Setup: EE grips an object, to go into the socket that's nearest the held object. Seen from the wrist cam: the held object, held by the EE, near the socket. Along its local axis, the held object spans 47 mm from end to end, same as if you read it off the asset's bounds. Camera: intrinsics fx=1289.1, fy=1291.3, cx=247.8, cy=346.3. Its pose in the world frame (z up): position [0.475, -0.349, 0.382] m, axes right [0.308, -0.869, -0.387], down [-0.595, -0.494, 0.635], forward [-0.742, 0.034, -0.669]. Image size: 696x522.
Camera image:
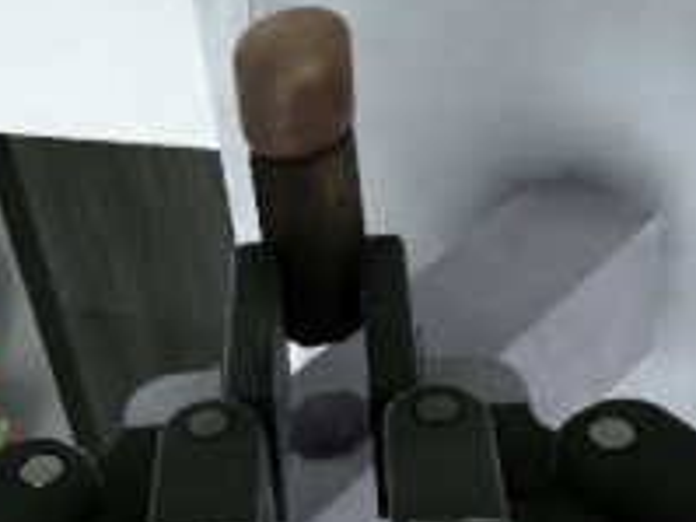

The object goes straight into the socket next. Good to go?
No. Move the object 2 mm left and 2 mm away from the camera. Then slide it straight in.
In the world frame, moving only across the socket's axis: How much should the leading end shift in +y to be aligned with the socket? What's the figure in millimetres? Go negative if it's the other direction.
2
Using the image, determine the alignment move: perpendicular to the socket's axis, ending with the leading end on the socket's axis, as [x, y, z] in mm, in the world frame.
[-1.4, 2.4, -0.6]
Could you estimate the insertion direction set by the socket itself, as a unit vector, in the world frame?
[-0.87, -0.50, 0.00]
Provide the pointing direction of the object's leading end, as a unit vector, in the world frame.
[-0.87, -0.49, 0.01]
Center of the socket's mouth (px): (327, 424)
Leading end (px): (325, 322)
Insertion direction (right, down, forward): [0.16, 0.76, 0.63]
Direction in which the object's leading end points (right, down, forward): [0.15, 0.76, 0.63]
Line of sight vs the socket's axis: 47 degrees
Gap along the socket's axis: 22 mm
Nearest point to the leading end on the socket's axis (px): (309, 317)
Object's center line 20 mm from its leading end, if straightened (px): (307, 210)
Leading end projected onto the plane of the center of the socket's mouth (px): (342, 429)
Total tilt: 1 degree
